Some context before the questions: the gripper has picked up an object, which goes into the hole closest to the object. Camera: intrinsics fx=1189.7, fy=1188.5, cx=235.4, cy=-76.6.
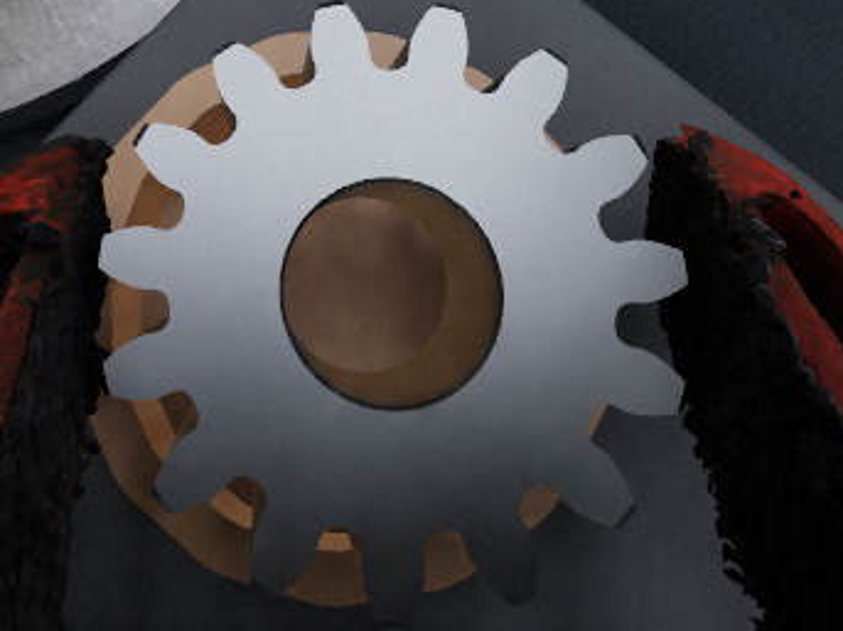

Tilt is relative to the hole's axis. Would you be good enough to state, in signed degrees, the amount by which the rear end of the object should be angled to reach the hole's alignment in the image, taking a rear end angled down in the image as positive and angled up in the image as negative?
-5.9°
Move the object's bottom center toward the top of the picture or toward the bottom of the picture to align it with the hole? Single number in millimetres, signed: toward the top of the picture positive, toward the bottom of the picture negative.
+0.2
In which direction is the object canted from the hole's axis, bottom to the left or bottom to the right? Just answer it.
Left
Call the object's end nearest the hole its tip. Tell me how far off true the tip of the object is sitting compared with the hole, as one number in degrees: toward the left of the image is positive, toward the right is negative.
6.3°
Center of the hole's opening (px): (332, 293)
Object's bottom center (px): (362, 283)
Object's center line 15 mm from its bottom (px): (377, 287)
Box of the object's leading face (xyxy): [130, 54, 595, 539]
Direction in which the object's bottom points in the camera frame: [0.02, 0.27, 0.96]
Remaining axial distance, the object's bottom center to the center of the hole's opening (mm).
Can't tell exactly when looking along the axis: about 4 to 18 mm. A side view would help.
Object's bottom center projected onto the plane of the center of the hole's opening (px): (367, 295)
